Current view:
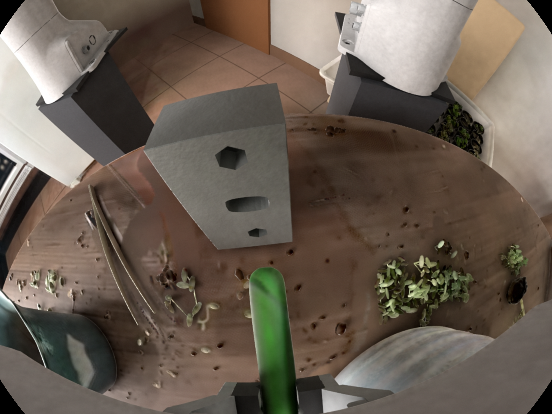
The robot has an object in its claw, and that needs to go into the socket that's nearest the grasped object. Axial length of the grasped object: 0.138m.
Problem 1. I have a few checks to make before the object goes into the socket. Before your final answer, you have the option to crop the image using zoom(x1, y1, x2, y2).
zoom(60, 94, 380, 414)
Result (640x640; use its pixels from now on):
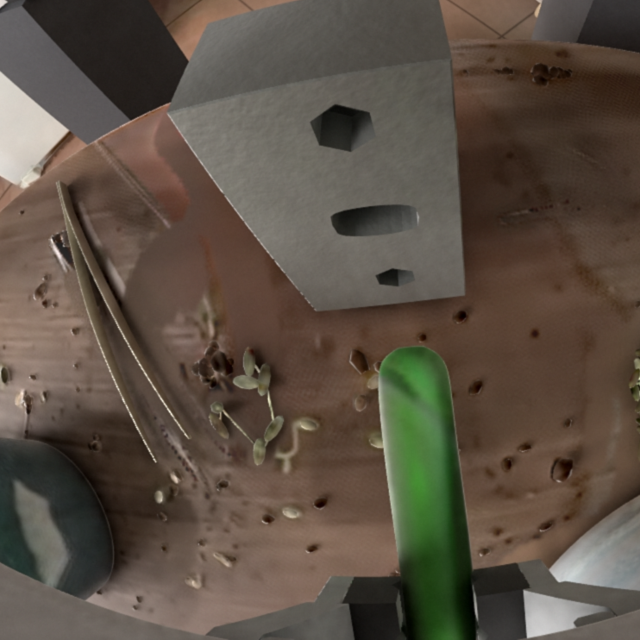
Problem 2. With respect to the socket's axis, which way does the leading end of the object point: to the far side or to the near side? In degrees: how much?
Far side, 1°
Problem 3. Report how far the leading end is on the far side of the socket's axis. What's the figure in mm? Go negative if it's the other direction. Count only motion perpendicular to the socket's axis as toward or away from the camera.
4.7
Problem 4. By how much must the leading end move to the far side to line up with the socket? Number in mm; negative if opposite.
-4.7
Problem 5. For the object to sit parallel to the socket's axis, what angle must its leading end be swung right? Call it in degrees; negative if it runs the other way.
0
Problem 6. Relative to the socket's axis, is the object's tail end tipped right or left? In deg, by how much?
0°
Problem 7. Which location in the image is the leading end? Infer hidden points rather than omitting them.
[410, 348]
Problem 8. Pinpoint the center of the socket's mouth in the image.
[375, 221]
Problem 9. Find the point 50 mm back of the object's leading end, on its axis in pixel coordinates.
[432, 577]
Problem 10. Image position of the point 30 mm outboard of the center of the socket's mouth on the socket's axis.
[379, 340]
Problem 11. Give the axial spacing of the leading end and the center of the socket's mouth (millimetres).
30.9 mm
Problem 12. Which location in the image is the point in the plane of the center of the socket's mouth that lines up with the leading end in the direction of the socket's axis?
[402, 230]
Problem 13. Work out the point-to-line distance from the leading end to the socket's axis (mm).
8.1 mm
